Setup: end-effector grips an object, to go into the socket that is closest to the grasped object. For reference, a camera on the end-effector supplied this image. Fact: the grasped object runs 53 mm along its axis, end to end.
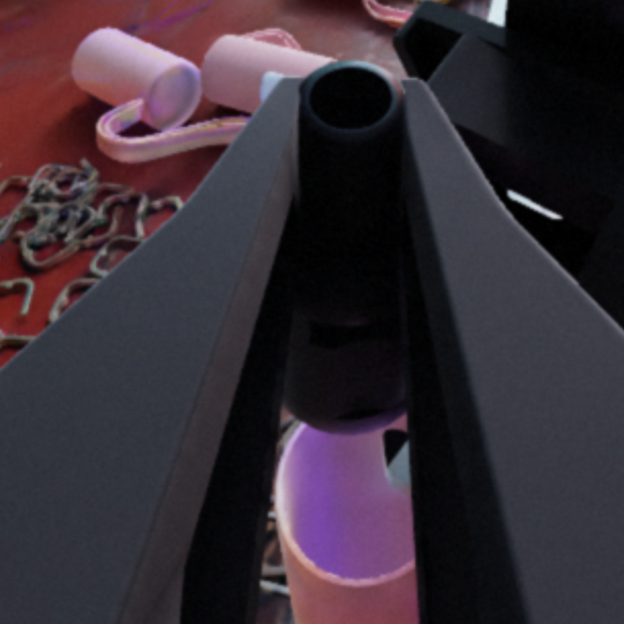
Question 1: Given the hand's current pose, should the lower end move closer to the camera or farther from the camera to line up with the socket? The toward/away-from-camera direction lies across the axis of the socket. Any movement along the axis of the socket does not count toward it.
Closer

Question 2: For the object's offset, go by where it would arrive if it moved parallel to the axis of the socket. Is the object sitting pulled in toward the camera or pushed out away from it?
Pushed out away from the camera, 1.7 mm.

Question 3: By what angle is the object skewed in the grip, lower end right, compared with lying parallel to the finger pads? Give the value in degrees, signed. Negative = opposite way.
0

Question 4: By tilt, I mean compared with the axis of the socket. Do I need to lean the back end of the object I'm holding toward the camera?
No.

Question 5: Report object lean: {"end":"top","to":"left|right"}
{"end":"top","to":"right"}

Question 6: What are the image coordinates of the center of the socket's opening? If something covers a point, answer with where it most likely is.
(365, 478)

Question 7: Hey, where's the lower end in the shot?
(349, 340)

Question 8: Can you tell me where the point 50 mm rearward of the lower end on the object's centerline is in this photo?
(350, 112)

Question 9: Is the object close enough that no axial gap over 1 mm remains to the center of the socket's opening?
No

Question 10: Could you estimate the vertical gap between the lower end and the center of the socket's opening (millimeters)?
28.8 mm

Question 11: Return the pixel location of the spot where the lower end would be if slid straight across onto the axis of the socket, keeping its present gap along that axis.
(349, 350)

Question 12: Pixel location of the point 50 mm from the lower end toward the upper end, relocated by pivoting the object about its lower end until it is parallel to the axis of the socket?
(315, 68)

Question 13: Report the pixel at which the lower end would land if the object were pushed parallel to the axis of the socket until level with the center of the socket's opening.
(365, 467)

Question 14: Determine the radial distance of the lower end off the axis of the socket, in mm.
1.7 mm
